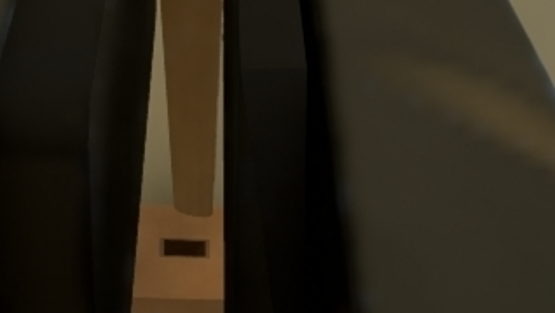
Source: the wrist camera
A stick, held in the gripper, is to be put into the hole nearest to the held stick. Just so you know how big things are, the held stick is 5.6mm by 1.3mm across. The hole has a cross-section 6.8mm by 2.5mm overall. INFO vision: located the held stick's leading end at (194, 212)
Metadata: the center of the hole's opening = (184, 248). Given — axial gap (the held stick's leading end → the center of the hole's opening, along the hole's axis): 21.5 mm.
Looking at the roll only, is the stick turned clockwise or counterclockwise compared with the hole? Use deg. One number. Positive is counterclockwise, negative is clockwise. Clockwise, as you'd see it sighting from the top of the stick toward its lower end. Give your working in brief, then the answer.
Across its lower end, its midline runs from (178, 209) to (209, 214)
Matched to the hole, that would run from (178, 212) to (209, 211)
So it's rolled about 11° clockwise
Answer: -11

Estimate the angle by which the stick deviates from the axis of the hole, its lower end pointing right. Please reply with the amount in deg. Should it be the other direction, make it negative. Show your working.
Lower end at (194, 212)
50 mm back along its center line: (192, 97)
If it were straight, that would be at (280, 90)
The difference has a component of 86.4 px left
At about 8.84 px/mm, that's 86.4 / 8.84 = 9.8 mm
Its top leans asin(9.8 / 50) = 11° that way, so its lower end points right
Answer: 11

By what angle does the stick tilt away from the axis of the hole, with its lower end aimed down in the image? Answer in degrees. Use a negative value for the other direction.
-1

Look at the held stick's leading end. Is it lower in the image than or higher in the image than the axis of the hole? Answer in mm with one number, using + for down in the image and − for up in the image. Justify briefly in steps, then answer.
Lower end at (194, 212), hole at (184, 248)
Gap along the axis ≈ 21.5 mm
Pushed straight in, it lands at (168, 248)
Its miss has a component of 0.9 px down in the image
Scale that way ≈ 6.39 px/mm
Offset = 0.9 / 6.39 = 0.1 mm
Answer: 0.1

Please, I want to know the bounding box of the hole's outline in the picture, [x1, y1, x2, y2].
[164, 239, 205, 256]

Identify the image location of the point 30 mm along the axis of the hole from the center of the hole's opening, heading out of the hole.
(224, 195)

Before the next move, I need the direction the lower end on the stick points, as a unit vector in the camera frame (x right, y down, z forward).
[-0.02, 0.51, 0.86]

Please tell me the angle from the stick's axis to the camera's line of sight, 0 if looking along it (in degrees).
14°

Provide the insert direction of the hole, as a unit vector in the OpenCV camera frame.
[-0.21, 0.52, 0.83]
